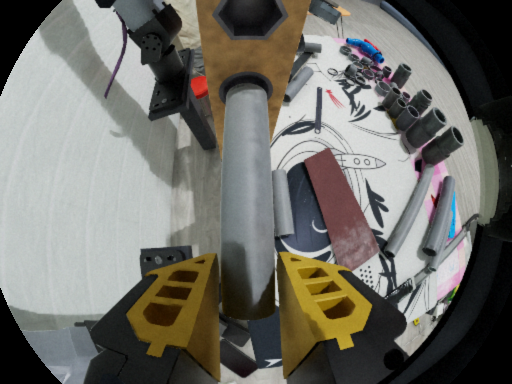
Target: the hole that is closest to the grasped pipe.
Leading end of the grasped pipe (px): (246, 97)
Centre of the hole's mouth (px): (246, 92)
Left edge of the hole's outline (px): (223, 95)
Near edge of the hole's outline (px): (243, 75)
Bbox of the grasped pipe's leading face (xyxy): [226, 82, 266, 109]
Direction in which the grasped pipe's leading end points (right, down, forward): [-0.02, -0.97, 0.25]
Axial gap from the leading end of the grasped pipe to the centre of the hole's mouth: 4.8 mm
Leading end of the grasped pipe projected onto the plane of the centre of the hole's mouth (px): (246, 92)
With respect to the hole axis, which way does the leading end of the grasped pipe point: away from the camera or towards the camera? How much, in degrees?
1 deg towards
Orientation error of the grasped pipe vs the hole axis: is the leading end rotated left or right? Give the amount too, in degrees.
5 deg right
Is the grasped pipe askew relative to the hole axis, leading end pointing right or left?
Right
